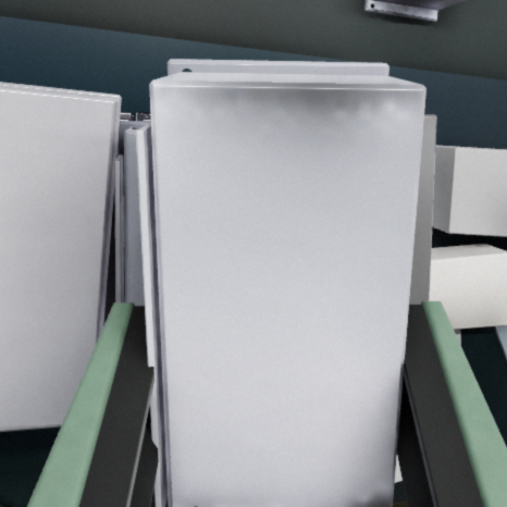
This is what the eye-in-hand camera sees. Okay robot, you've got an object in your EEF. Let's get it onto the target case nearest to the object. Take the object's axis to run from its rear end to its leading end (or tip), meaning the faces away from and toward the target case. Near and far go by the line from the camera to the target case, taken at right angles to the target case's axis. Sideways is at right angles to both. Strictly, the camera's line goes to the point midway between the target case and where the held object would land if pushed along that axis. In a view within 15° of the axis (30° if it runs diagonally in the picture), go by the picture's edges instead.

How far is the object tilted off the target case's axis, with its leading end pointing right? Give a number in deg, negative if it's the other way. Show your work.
Leading end at [276, 271]
30 mm back along its center line: [278, 336]
If it were straight, that would be at [314, 313]
The difference has a component of 42.7 px left
At about 4.88 px/mm, that's 42.7 / 4.88 = 8.8 mm
Its rear end leans asin(8.8 / 30) = 17° that way, so its leading end points right
So: 17
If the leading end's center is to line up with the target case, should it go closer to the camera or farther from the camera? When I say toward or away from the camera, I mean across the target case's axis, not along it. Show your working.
Leading end at [276, 271], target case at [203, 287]
Gap along the axis ≈ 31.5 mm
Pushed straight on, it lands at [250, 243]
Its miss has a component of 11.0 px closer to the camera
Scale that way ≈ 2.93 px/mm
Offset = 11.0 / 2.93 = 3.8 mm
So: Farther
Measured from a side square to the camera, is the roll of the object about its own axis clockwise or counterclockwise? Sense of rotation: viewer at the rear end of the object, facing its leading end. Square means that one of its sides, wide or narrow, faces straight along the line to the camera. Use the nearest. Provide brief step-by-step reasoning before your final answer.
Across its leading end, its midline runs from [174, 271] to [375, 271]
Square to the camera, that would run from [175, 276] to [375, 267]
So it's rolled about 3° clockwise
So: Clockwise
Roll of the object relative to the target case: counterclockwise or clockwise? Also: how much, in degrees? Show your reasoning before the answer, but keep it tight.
Across its leading end, its midline runs from [174, 271] to [375, 271]
Matched to the target case, that would run from [174, 269] to [375, 273]
So it's rolled about 1° counterclockwise
So: Counterclockwise, 1°
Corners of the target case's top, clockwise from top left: [112, 130], [286, 132], [282, 424], [115, 453]
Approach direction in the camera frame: [-0.30, -0.07, 0.95]
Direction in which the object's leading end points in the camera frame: [-0.05, -0.22, 0.97]
